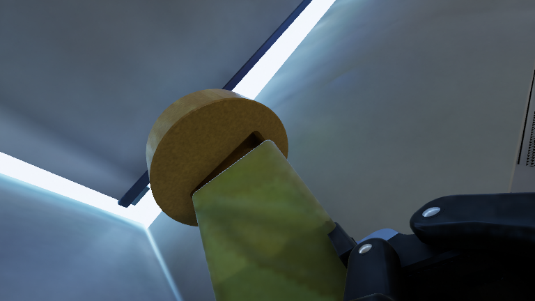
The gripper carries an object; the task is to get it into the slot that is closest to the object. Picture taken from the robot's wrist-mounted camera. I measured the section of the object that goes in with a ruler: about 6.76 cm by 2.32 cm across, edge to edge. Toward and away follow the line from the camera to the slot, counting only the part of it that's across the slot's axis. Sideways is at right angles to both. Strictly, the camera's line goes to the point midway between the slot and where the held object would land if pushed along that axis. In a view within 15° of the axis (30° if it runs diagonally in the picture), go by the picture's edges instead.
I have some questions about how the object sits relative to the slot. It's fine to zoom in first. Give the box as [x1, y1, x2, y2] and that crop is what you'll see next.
[130, 21, 410, 301]
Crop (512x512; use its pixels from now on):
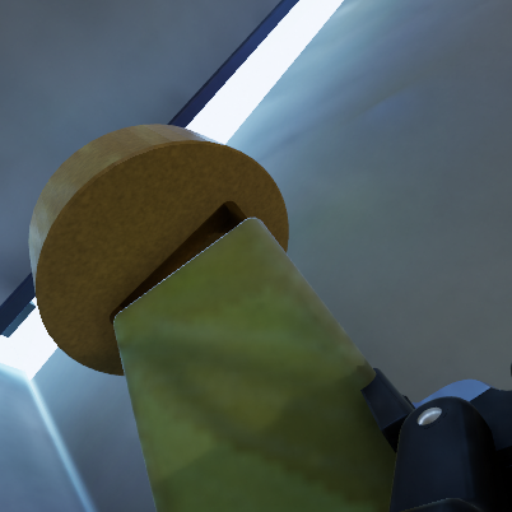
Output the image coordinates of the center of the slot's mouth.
[187, 272]
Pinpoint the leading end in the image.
[194, 275]
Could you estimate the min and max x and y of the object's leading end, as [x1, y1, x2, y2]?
[110, 211, 270, 331]
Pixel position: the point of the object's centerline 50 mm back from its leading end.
[250, 392]
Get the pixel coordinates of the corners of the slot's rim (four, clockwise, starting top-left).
[103, 319], [230, 196], [258, 232], [147, 343]
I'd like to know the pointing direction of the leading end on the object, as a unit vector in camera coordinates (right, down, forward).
[-0.44, -0.63, 0.64]
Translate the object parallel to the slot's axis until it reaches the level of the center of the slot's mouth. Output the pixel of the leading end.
[184, 263]
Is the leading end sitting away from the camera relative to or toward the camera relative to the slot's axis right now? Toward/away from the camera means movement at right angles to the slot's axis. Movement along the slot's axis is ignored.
Toward
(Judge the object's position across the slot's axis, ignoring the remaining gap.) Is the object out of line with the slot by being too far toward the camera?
Yes
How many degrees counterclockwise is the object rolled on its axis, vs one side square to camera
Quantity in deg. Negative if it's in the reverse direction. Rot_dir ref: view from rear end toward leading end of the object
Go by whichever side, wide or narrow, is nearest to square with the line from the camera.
17
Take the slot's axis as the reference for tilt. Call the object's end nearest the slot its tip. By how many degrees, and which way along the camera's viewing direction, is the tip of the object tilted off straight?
10° toward the camera
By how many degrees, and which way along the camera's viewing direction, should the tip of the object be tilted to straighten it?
10° away from the camera
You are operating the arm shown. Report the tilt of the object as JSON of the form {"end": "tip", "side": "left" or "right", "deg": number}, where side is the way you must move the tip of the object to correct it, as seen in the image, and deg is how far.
{"end": "tip", "side": "left", "deg": 11}
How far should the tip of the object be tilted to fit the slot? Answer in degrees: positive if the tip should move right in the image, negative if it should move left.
-11°
